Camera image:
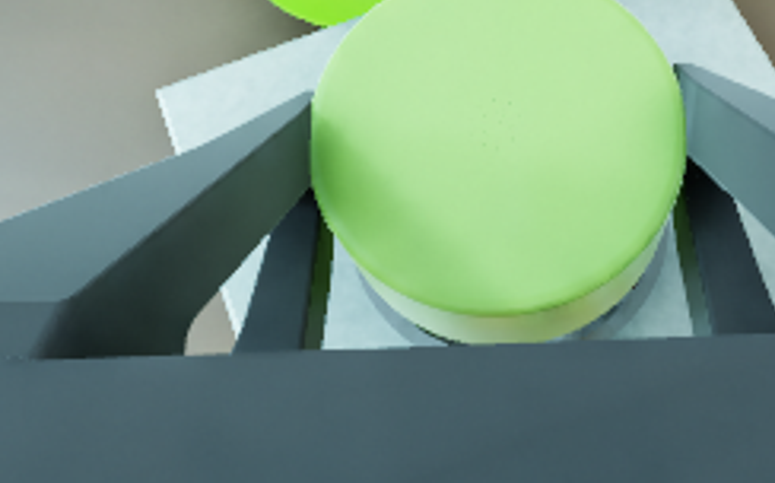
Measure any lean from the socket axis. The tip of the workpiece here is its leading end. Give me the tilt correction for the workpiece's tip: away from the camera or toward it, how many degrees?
Toward the camera, 5°
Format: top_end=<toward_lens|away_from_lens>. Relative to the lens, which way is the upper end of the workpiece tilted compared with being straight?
top_end=toward_lens
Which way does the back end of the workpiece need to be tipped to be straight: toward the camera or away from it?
The back end needs to be tipped away from the camera.
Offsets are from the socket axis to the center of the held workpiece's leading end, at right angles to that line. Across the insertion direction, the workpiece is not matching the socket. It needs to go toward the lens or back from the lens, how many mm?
Back from the lens, 4.6 mm.
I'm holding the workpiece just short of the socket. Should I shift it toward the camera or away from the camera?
I should shift it away from the camera.
